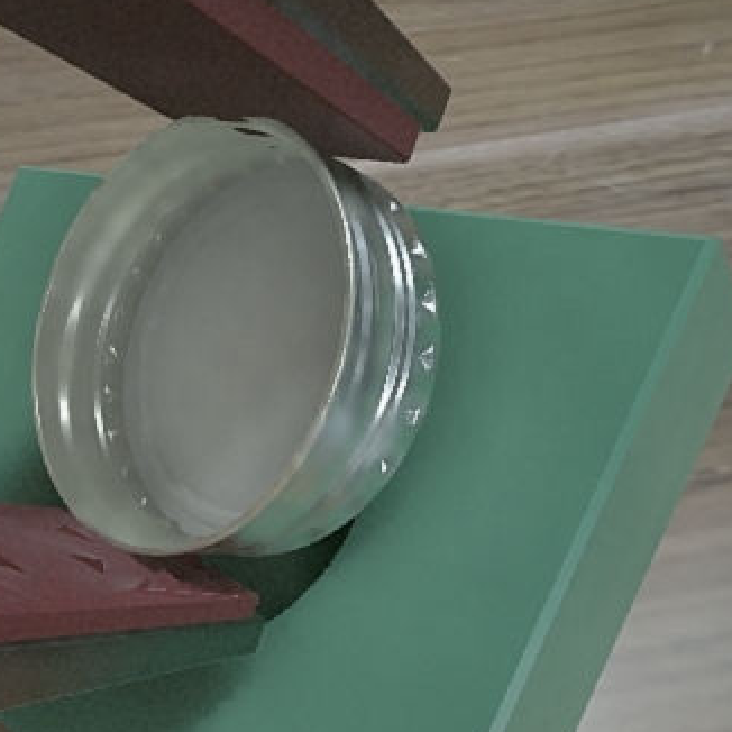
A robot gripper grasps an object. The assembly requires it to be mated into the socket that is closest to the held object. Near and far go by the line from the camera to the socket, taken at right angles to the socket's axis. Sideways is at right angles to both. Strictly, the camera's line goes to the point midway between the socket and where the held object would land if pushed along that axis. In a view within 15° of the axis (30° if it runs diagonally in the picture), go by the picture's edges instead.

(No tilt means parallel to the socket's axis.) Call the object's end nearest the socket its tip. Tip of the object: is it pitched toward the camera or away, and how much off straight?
Toward, 5°

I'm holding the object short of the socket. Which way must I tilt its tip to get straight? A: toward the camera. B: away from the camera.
B

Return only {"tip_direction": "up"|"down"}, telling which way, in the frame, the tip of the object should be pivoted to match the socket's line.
{"tip_direction": "down"}

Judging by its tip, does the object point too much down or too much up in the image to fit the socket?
up

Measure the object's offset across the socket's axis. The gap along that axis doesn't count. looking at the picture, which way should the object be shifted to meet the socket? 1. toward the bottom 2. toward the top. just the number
1

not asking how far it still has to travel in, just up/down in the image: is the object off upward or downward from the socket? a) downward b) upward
b

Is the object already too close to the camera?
Yes

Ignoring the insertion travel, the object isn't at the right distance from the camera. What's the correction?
Move it farther from the camera.

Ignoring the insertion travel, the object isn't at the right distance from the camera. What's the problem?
It's too close to the camera.
